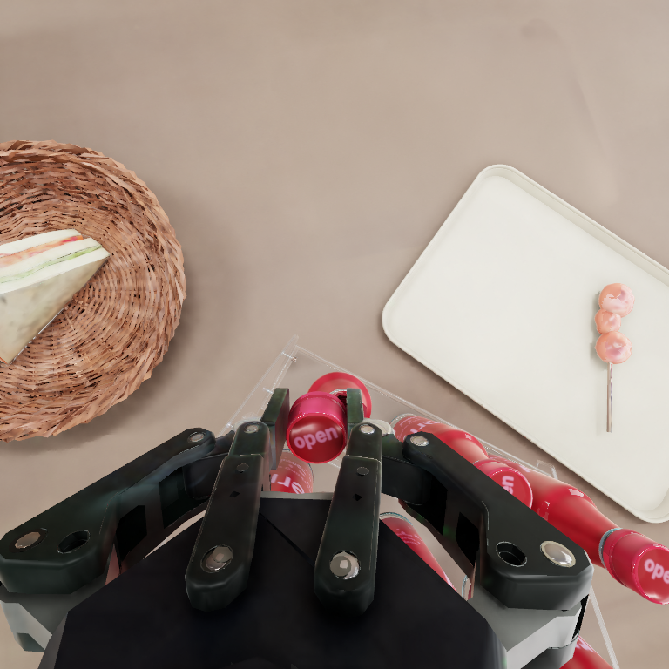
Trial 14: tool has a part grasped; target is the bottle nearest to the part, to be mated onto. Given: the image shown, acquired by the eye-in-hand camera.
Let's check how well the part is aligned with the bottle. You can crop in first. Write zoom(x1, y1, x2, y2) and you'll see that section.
zoom(240, 330, 390, 480)
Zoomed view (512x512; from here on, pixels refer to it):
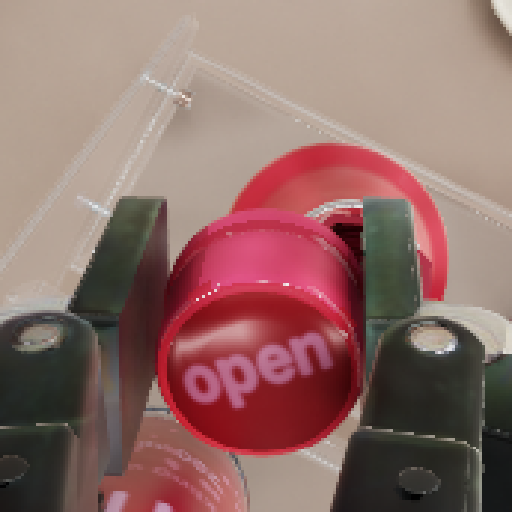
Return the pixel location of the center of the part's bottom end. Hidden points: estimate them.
(267, 299)
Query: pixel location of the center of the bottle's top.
(357, 289)
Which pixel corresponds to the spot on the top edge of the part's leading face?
(265, 208)
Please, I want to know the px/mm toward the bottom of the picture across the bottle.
6.6
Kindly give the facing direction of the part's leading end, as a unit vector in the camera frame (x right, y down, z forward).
[0.01, -0.30, 0.95]
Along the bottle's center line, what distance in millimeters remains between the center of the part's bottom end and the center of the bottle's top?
Hard to tell from nearly end-on: about 6 to 25 mm. A look from the side would settle it.
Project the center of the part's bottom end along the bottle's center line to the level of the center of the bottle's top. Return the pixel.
(267, 292)
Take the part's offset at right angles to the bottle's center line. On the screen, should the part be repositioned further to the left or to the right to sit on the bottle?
It should be repositioned further to the right.
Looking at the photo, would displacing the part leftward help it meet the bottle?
No
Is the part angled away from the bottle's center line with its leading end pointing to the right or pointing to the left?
right
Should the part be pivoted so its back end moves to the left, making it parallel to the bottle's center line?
no
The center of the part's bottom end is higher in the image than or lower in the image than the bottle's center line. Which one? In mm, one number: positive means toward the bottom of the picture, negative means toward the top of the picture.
+0.5
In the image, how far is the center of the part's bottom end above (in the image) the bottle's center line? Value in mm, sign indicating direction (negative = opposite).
-0.5
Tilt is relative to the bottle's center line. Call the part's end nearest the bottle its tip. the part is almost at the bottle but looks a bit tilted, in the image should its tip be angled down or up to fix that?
its tip should be angled down.
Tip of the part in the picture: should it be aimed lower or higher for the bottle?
lower
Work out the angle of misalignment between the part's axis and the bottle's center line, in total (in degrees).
26
